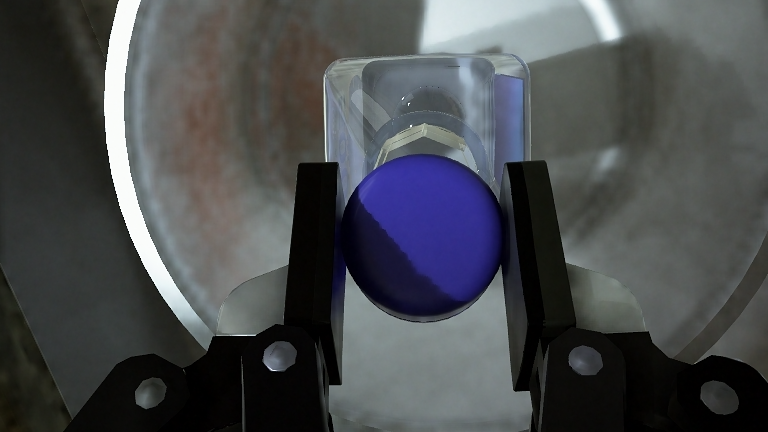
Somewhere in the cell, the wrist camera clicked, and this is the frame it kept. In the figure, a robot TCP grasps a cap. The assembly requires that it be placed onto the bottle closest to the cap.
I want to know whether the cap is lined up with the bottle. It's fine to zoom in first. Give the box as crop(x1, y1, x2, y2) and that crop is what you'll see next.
crop(250, 70, 550, 370)
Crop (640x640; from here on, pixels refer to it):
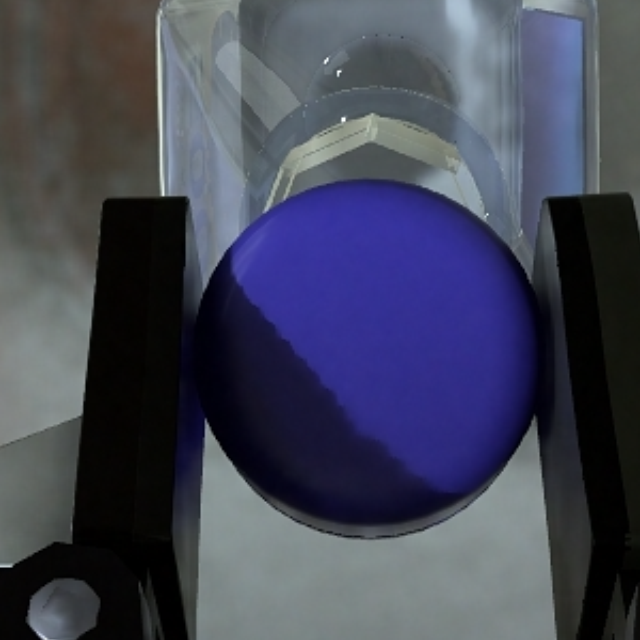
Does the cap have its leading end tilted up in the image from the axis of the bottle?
No
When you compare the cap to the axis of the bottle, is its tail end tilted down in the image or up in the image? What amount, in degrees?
23° up
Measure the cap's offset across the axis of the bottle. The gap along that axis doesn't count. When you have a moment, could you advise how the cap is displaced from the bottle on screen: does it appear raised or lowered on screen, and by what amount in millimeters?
Lowered, 10.9 mm
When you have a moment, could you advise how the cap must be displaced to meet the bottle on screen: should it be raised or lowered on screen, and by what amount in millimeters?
Raised, 10.9 mm
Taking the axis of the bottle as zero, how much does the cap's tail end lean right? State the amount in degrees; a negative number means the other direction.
0
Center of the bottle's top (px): x=372, y=252
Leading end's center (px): x=368, y=379
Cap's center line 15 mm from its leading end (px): x=368, y=356
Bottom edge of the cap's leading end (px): x=366, y=540
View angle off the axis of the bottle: 10°
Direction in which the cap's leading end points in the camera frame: [0.05, 0.18, 0.98]
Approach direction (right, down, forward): [0.07, -0.21, 0.98]
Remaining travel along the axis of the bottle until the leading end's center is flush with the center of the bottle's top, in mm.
Hard to tell from nearly end-on: roughly 0 to 14 mm. A side view would settle it.
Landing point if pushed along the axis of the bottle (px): x=370, y=353
